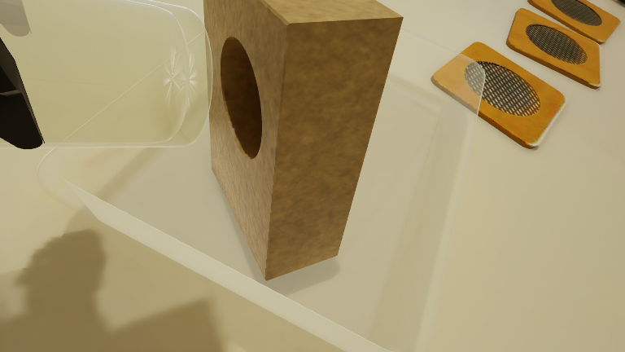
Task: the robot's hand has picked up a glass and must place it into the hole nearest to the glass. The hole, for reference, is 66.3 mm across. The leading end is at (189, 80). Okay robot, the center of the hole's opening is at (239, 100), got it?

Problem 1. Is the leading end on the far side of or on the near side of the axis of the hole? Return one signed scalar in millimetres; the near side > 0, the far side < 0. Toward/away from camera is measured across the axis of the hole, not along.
20.1
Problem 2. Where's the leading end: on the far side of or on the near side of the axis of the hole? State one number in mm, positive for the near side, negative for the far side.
20.1
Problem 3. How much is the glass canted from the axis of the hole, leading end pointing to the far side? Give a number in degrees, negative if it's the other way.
9.3
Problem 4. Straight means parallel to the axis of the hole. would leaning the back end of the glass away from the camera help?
yes
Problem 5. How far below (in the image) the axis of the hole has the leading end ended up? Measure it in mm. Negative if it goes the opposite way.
-12.7
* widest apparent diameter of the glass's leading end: 131 px
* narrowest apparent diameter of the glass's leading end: 45 px
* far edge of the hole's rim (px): (223, 100)
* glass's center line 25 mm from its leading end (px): (132, 74)
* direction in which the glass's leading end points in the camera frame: [0.80, -0.05, 0.60]
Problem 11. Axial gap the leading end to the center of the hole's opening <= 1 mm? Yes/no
no
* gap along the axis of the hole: 28.2 mm
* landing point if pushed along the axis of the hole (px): (246, 74)
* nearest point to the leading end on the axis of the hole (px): (187, 107)
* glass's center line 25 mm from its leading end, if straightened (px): (132, 86)
